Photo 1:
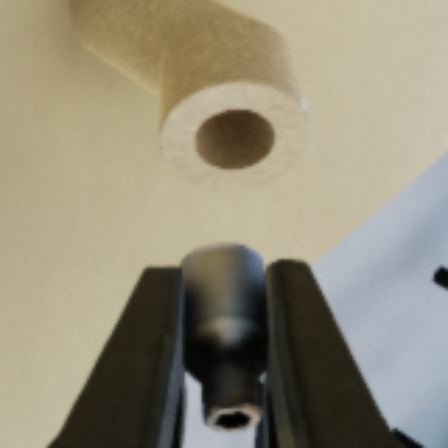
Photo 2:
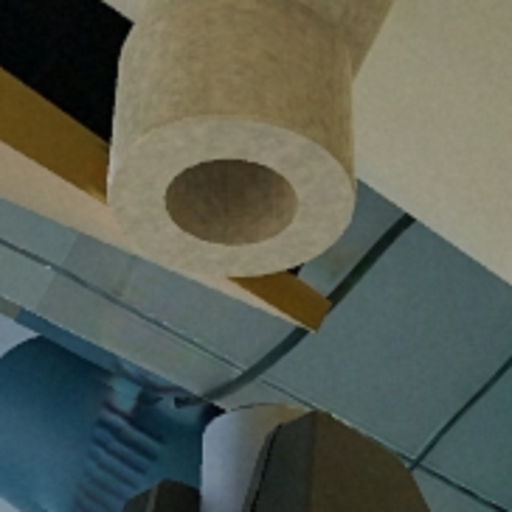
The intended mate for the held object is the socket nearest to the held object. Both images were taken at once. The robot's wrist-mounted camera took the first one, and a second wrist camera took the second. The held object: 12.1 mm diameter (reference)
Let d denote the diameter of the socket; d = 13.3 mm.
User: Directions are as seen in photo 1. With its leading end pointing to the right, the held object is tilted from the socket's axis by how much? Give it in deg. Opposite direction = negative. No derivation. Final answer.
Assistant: 0
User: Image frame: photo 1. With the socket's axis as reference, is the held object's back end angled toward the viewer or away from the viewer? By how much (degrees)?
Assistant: 1 degree toward
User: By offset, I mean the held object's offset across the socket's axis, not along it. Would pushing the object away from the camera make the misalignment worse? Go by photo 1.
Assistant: No
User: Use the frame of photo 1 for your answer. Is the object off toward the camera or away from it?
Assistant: toward
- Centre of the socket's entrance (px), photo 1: [234, 140]
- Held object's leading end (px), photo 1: [220, 267]
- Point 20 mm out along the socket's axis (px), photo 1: [245, 235]
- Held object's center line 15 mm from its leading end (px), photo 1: [228, 361]
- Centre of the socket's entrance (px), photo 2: [231, 203]
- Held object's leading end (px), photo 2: [272, 433]
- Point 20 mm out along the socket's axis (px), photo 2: [226, 374]
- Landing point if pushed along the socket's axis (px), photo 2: [273, 195]
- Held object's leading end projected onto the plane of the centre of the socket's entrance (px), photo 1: [210, 133]
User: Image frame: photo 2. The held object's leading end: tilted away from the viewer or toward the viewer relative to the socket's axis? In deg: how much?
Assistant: 0 degrees
